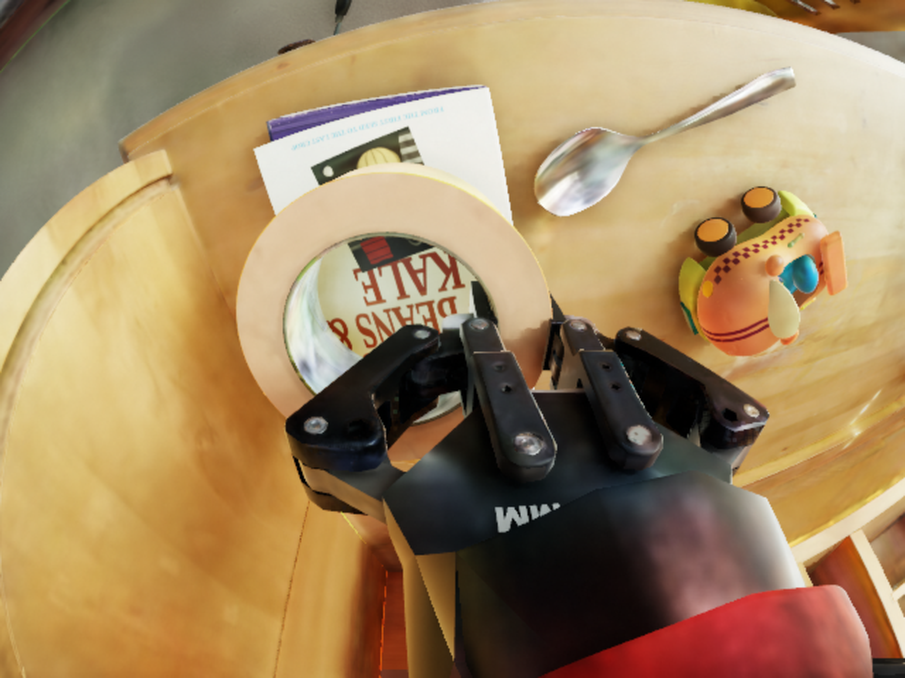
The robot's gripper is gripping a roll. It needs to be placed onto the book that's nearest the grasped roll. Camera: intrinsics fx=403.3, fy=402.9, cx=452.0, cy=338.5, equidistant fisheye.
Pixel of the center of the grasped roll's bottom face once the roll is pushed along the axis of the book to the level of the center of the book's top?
(399, 285)
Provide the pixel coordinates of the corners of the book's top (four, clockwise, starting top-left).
(251, 149), (490, 83), (537, 406), (368, 433)
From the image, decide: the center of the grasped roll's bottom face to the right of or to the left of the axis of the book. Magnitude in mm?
left, 7 mm
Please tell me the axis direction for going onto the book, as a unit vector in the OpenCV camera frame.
[-0.03, -0.55, 0.83]
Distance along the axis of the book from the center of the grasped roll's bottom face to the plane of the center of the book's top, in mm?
10 mm
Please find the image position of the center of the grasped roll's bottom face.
(397, 294)
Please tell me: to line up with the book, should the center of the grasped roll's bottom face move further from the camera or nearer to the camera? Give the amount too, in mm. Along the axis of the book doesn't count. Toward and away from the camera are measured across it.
further, 4 mm
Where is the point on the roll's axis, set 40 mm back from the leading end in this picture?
(388, 334)
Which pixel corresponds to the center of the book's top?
(413, 293)
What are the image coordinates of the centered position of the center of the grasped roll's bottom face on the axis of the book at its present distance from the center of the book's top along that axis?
(411, 303)
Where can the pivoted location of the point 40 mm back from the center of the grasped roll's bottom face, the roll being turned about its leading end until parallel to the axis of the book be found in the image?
(388, 343)
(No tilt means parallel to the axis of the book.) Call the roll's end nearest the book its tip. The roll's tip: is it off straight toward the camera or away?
Away, by 5.4°.
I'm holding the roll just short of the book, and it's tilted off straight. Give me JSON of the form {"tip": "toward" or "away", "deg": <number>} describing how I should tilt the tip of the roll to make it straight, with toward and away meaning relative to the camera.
{"tip": "toward", "deg": 5.4}
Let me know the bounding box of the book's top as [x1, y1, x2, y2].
[251, 83, 537, 433]
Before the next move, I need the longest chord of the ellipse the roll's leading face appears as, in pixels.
250 px
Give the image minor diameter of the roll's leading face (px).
234 px
